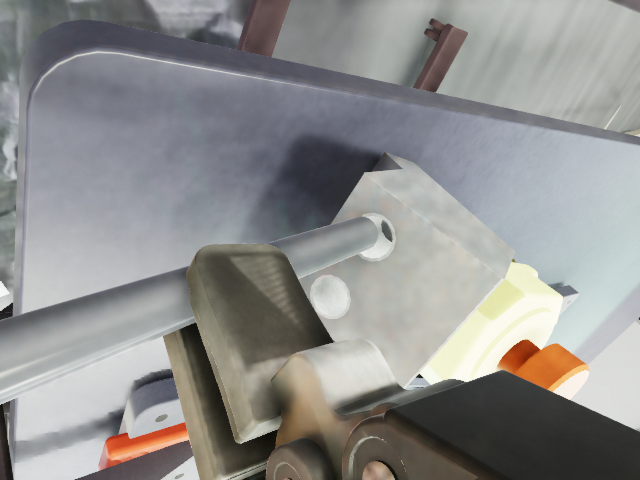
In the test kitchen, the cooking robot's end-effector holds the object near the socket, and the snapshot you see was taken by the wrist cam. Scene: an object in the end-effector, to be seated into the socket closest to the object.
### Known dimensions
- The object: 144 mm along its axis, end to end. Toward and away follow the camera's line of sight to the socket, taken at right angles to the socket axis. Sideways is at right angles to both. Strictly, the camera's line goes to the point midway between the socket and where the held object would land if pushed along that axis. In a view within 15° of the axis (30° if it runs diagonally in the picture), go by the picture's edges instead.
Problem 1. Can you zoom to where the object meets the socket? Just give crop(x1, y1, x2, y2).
crop(270, 180, 400, 310)
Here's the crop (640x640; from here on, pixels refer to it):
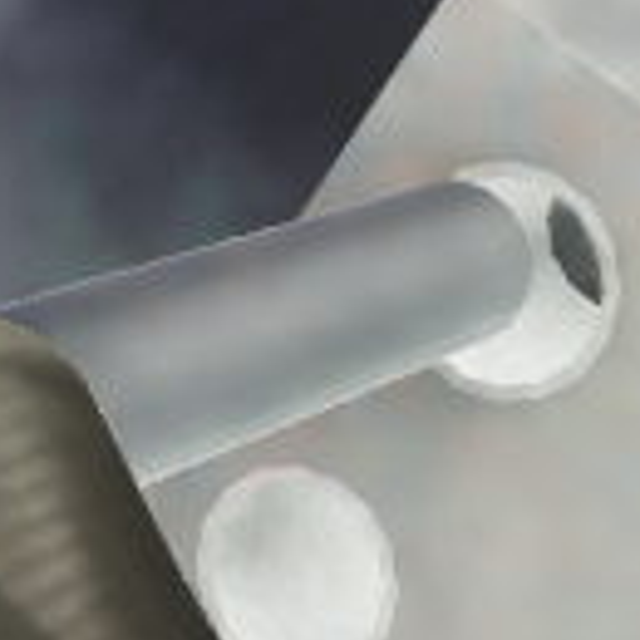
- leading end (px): [471, 259]
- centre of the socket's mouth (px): [504, 282]
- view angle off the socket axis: 22.4°
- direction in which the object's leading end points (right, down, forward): [0.56, -0.19, 0.80]
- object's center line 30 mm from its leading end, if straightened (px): [273, 340]
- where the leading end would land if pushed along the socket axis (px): [498, 248]

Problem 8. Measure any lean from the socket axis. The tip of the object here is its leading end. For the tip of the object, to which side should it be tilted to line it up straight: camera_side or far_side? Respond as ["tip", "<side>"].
["tip", "far_side"]

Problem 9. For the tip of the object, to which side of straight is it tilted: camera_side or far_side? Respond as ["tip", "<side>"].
["tip", "camera_side"]
